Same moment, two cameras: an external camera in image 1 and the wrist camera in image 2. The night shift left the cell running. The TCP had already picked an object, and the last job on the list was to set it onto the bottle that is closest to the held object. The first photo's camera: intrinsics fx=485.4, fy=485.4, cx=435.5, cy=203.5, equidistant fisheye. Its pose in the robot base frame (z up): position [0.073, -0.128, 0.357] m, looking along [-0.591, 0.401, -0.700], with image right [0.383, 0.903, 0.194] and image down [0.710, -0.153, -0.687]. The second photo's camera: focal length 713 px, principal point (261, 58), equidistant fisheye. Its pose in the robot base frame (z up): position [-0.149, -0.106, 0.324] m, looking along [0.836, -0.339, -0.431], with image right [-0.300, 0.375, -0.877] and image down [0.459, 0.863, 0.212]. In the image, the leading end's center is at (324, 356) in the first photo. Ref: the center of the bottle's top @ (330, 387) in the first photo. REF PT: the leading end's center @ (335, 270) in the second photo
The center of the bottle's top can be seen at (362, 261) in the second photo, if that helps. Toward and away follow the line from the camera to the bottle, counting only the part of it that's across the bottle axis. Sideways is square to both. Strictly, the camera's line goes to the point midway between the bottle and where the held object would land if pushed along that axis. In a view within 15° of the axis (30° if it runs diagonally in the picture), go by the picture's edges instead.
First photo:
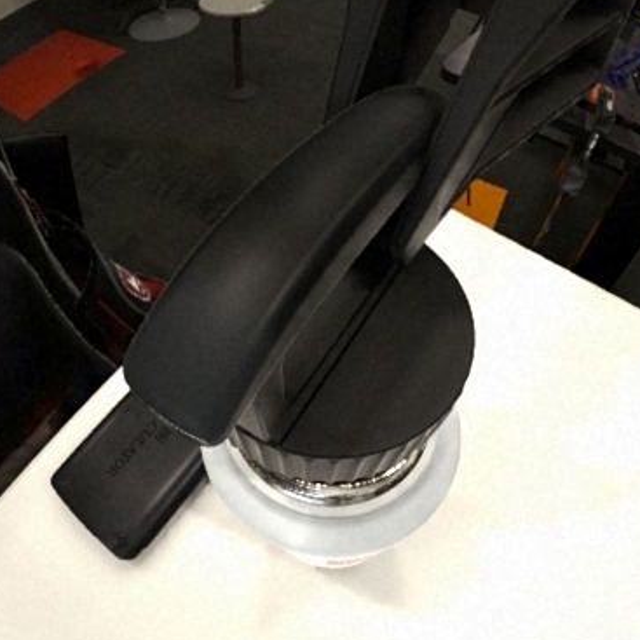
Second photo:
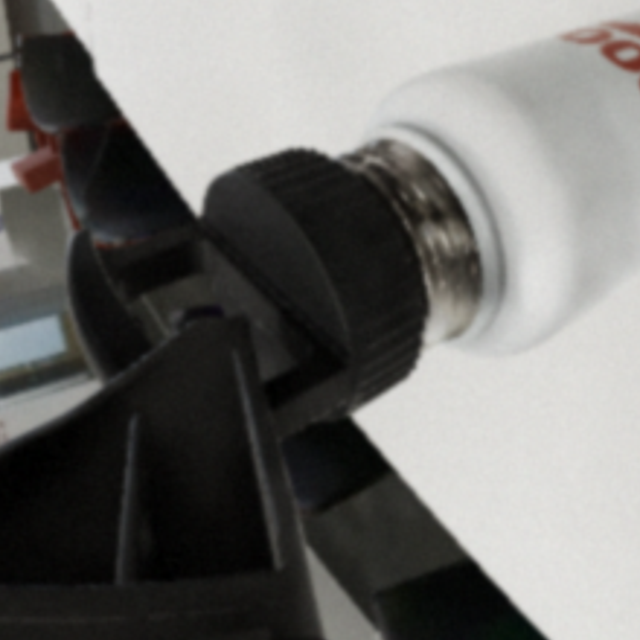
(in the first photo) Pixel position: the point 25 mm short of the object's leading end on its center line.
(330, 301)
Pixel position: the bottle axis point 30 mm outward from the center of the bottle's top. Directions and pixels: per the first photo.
(332, 336)
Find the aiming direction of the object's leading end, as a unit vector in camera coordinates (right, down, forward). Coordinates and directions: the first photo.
[-0.23, 0.72, 0.65]
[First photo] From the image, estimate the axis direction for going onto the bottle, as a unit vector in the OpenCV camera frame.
[-0.19, 0.69, 0.70]
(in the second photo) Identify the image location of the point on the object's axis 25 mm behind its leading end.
(254, 308)
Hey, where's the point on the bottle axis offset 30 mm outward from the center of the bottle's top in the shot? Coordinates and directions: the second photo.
(265, 300)
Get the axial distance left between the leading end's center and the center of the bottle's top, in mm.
10.7
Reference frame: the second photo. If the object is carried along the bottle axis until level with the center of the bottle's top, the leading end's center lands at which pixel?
(368, 256)
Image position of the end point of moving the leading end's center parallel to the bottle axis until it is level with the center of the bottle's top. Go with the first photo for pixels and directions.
(324, 372)
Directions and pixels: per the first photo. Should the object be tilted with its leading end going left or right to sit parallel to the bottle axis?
right
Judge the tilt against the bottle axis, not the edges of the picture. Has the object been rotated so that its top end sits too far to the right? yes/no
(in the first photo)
yes
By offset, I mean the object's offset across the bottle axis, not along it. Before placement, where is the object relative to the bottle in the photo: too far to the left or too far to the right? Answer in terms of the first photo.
It's too far to the left.
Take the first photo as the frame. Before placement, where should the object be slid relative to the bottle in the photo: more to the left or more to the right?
It should be slid more to the right.
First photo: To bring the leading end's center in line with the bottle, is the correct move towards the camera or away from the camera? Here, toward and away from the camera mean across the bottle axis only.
towards
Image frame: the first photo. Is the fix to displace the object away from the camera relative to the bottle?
No
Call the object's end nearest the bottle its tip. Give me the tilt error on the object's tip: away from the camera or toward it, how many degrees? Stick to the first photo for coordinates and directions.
Toward the camera, 3°
